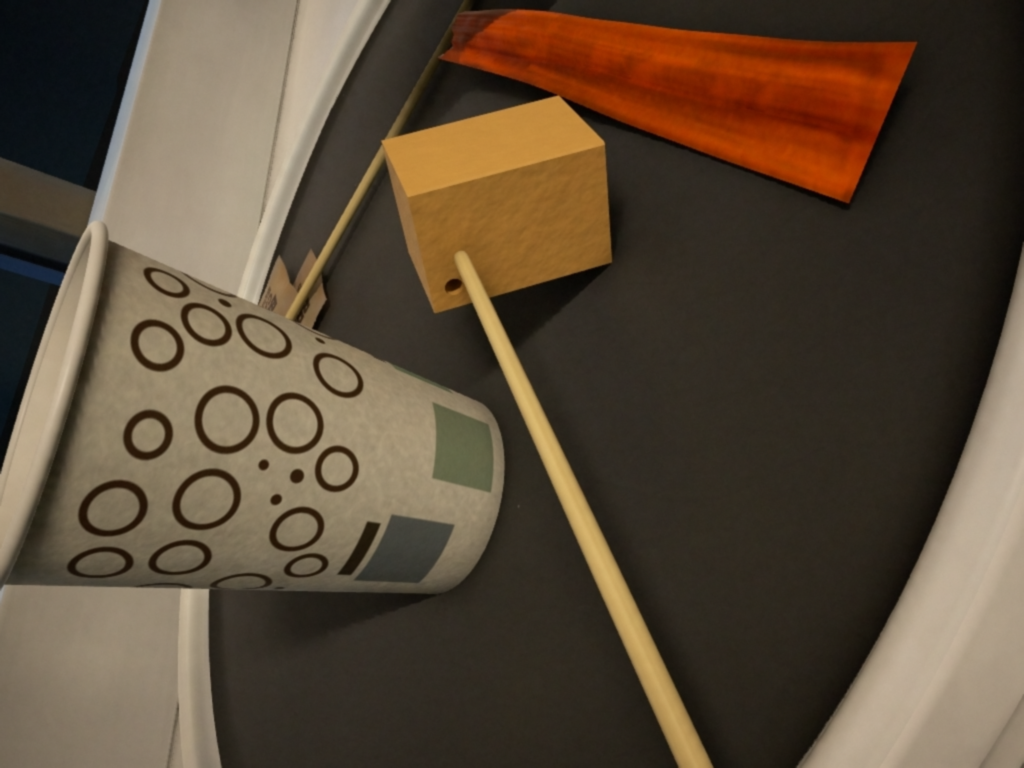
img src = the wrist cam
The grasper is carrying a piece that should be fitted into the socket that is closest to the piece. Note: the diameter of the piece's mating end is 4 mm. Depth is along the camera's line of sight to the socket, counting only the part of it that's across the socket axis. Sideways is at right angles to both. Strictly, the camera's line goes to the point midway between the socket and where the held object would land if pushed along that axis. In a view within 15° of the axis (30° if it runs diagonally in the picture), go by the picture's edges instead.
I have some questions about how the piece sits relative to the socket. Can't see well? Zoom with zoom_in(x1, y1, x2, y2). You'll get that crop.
zoom_in(380, 160, 560, 340)
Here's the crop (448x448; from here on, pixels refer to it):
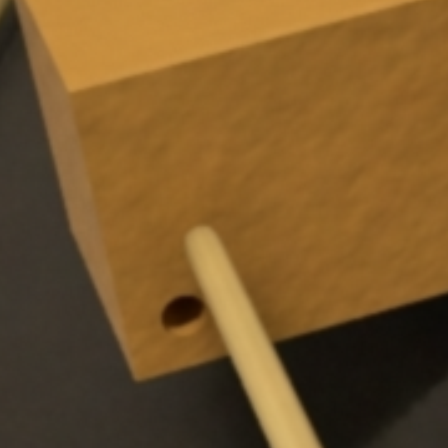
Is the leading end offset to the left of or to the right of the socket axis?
Right
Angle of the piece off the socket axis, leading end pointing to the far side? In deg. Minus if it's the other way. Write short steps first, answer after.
If it were straight, the piece would be seen about 32° from end-on
It's seen about 42° from end-on
Its tail end leans 42 - 32 = 10° to the far side, so its leading end points to the near side
=> -10
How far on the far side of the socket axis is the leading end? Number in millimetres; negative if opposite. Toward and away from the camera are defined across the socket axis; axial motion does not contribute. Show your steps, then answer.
Leading end at [198, 234], socket at [184, 315]
Gap along the axis ≈ 1.8 mm
Pushed straight in, it lands at [193, 226]
Its miss has a component of 76.1 px to the near side
Scale that way ≈ 8.58 px/mm
Offset = 76.1 / 8.58 = 8.9 mm
=> -8.9
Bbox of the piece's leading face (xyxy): [180, 220, 215, 249]
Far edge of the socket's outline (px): [193, 333]
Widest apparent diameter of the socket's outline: 47 px
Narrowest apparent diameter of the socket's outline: 39 px
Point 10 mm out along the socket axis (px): [209, 368]
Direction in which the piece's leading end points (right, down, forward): [-0.33, -0.72, 0.62]
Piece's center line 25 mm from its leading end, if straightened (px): [269, 372]
